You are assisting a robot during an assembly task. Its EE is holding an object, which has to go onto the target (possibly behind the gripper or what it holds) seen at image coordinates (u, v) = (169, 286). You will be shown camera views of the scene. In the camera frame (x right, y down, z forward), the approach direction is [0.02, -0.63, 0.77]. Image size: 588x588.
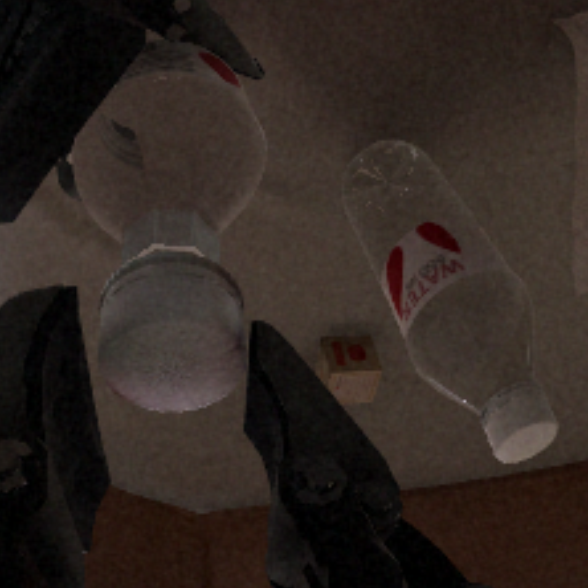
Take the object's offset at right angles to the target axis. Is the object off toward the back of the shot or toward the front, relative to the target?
Toward the front
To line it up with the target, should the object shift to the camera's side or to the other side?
the other side
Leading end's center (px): (171, 308)
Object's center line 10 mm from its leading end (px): (171, 339)
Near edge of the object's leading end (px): (171, 251)
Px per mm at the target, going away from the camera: 3.0
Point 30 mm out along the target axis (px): (169, 373)
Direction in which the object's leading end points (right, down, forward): [0.01, -0.66, 0.75]
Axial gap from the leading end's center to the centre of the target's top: 13.9 mm
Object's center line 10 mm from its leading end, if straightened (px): (171, 338)
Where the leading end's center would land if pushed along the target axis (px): (171, 271)
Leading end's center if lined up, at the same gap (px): (169, 323)
